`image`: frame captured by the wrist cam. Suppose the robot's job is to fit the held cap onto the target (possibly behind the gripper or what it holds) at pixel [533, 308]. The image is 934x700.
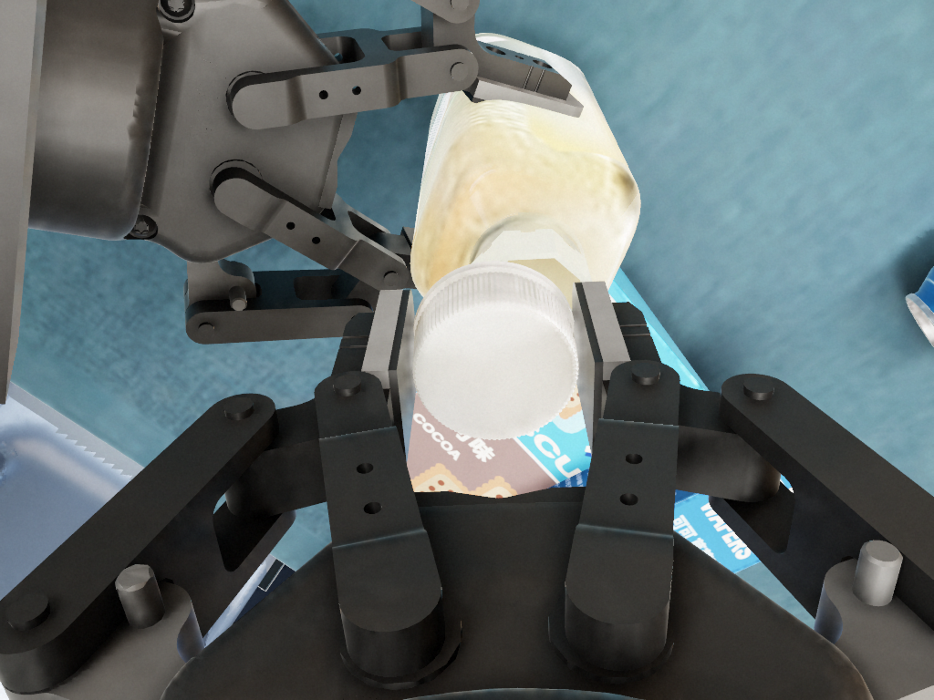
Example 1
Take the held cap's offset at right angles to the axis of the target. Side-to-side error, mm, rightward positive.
-9.8 mm

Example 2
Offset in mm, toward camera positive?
2.2 mm

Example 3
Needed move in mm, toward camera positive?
-2.2 mm

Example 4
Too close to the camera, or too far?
Too close.
